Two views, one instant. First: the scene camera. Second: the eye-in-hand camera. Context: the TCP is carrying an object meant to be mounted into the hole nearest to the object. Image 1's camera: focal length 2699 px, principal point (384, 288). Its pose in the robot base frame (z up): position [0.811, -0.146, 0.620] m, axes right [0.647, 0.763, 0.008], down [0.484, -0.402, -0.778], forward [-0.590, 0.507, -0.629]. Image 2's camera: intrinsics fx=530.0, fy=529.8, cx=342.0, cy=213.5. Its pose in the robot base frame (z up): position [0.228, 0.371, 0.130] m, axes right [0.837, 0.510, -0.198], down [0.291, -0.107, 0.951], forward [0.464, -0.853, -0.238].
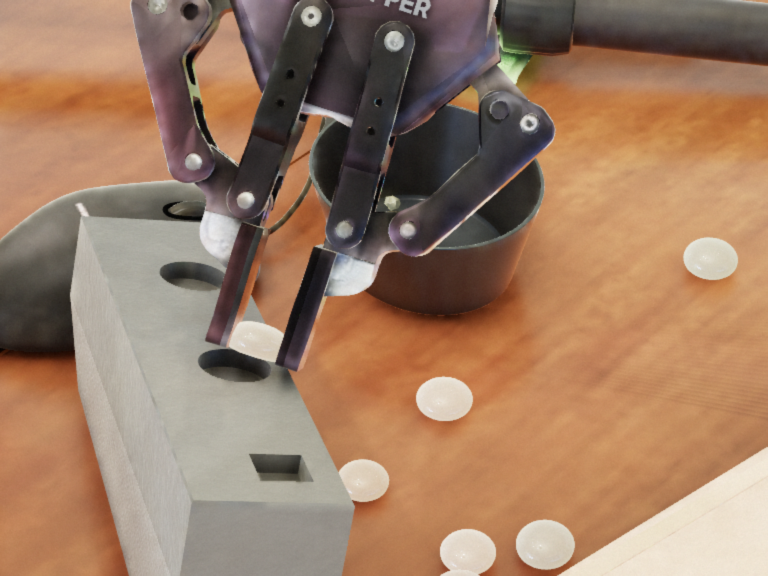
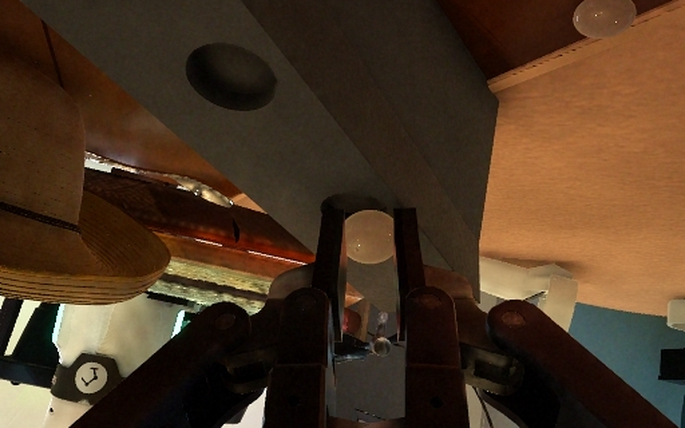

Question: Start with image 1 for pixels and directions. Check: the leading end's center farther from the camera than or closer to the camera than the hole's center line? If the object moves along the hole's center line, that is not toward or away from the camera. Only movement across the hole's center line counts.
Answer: Closer
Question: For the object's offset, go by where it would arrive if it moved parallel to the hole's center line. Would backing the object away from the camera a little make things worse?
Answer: No
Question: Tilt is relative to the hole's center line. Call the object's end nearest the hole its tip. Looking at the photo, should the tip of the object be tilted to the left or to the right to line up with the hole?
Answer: To the right.
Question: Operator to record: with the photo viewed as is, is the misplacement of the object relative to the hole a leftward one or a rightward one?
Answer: Rightward
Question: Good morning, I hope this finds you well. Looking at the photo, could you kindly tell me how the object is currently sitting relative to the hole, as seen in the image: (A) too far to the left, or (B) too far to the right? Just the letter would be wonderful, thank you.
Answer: B
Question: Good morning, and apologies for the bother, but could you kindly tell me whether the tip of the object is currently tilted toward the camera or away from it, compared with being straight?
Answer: Toward
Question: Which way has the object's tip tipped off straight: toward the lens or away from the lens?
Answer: Toward the lens, by 22°.
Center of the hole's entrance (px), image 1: (234, 365)
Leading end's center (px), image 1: (254, 356)
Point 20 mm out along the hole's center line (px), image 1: (244, 306)
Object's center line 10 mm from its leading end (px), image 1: (264, 324)
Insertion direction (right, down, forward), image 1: [-0.17, 0.90, 0.40]
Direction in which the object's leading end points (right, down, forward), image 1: [-0.30, 0.95, 0.03]
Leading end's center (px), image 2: (369, 229)
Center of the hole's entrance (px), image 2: (353, 211)
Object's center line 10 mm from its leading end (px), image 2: (369, 249)
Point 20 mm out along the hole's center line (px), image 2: (347, 266)
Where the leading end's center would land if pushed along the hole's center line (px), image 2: (371, 215)
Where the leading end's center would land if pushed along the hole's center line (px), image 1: (251, 372)
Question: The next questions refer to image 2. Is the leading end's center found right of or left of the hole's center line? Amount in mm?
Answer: Right, 5.8 mm
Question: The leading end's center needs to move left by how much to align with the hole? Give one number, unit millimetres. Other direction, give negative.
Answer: 5.8
